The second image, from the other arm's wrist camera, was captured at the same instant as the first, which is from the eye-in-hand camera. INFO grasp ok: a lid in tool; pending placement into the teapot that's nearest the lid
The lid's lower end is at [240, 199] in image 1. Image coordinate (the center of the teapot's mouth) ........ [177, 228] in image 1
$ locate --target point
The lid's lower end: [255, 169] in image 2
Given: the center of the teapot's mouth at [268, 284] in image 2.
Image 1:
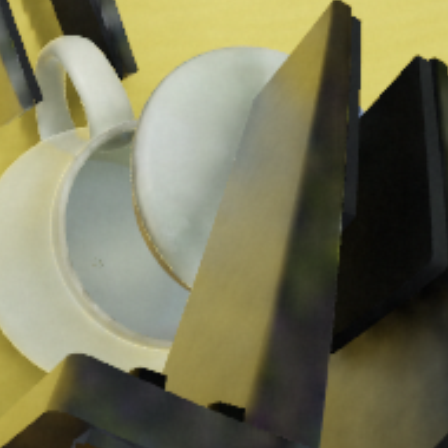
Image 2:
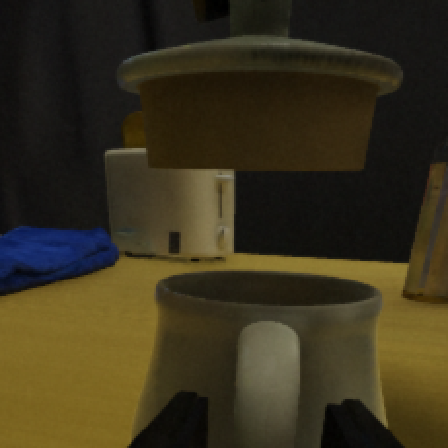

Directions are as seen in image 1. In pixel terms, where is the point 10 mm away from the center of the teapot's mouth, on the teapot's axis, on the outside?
[193, 221]
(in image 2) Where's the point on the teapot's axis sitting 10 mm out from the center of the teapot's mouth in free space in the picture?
[270, 244]
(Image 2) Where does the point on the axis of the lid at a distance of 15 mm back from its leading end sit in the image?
[257, 88]
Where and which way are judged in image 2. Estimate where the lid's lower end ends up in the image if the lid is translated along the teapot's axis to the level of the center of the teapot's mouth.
[249, 283]
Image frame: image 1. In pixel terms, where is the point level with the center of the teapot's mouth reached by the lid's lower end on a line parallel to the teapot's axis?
[193, 221]
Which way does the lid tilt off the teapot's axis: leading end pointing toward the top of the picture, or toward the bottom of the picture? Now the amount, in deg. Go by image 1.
4.1 degrees down
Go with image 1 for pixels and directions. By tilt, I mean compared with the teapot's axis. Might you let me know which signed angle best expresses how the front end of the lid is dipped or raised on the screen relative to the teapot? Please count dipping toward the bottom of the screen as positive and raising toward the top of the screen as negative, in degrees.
+4.1°
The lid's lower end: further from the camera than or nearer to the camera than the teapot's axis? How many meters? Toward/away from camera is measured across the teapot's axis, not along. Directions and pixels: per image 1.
0.005 m further
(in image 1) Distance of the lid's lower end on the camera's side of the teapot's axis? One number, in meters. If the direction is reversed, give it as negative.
-0.005
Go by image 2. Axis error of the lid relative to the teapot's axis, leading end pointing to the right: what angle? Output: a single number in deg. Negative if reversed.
0.9
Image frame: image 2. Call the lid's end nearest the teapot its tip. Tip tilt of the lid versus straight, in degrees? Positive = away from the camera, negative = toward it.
+4.1°
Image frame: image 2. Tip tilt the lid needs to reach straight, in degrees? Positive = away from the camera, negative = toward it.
-4.1°
